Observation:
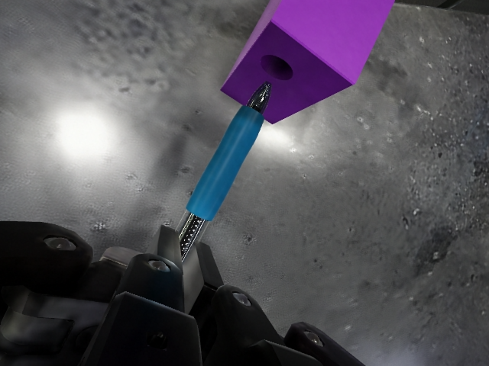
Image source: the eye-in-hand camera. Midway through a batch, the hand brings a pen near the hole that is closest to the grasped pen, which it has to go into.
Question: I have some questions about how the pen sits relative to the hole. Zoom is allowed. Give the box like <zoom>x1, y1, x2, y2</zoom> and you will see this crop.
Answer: <zoom>170, 0, 350, 180</zoom>
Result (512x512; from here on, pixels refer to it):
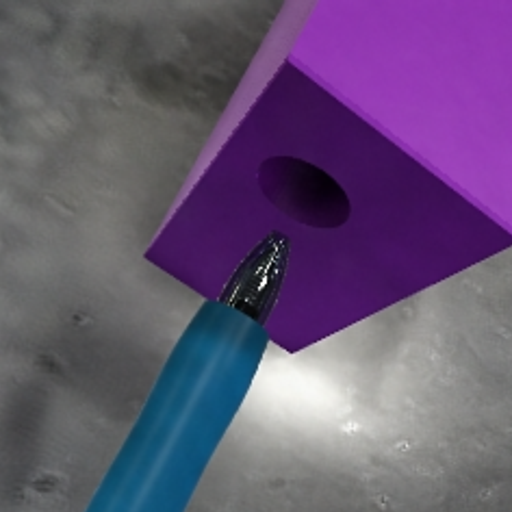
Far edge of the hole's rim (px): [290, 217]
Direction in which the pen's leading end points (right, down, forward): [0.46, -0.89, 0.02]

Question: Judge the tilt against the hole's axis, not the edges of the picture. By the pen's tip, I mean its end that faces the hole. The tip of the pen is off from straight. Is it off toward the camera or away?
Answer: toward

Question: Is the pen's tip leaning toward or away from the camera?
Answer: It's leaning toward the camera.
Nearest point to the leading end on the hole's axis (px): [277, 241]
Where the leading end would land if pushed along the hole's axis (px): [306, 188]
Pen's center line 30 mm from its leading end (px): [172, 443]
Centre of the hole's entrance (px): [303, 193]

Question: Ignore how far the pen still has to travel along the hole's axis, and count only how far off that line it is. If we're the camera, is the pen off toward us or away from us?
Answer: toward us

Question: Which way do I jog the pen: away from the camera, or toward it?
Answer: away
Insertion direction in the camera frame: [0.45, -0.88, 0.15]
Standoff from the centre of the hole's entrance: 7.6 mm
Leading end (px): [281, 236]
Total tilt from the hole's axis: 7.4°
